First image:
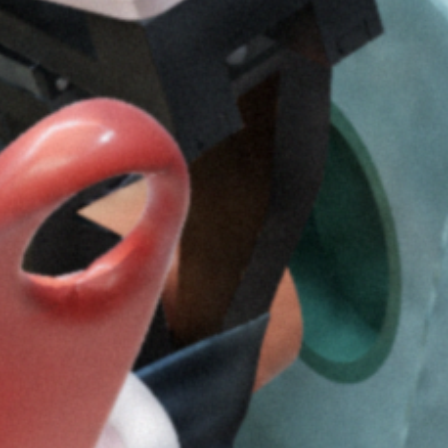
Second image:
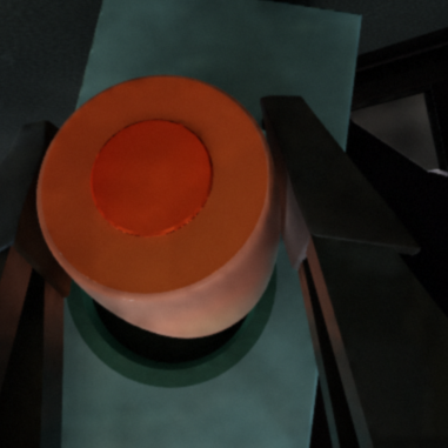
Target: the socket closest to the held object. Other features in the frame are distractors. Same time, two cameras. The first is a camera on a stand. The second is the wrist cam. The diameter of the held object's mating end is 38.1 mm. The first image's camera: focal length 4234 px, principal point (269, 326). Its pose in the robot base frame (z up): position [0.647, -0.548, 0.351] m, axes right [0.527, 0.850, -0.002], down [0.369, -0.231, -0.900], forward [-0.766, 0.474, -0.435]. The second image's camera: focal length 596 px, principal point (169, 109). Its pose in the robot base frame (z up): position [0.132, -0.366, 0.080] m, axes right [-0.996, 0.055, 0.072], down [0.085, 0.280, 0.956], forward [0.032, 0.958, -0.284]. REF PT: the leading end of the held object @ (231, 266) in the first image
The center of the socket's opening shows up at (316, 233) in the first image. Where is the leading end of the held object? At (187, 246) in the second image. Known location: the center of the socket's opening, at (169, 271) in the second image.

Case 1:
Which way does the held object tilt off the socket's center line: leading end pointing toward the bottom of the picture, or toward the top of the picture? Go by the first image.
up

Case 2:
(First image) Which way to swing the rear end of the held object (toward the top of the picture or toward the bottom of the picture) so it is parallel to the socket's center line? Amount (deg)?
up, 13.6°
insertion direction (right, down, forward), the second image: [0.05, 0.28, 0.96]
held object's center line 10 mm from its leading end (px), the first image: (180, 295)
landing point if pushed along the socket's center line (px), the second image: (189, 249)
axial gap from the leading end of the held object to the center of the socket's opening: 13 mm
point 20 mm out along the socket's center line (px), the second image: (164, 269)
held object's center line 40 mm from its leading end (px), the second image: (150, 175)
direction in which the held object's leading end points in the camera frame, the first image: [0.77, -0.45, 0.44]

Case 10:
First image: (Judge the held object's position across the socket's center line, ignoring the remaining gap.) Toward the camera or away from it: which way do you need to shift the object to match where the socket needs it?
Toward
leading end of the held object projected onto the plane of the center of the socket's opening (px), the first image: (299, 248)
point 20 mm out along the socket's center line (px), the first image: (206, 262)

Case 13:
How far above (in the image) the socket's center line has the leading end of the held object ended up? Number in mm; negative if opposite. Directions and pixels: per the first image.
-2

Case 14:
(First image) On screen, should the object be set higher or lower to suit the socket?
higher

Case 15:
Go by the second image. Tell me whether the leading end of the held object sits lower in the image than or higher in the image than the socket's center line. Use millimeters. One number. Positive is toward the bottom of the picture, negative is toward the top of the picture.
-5
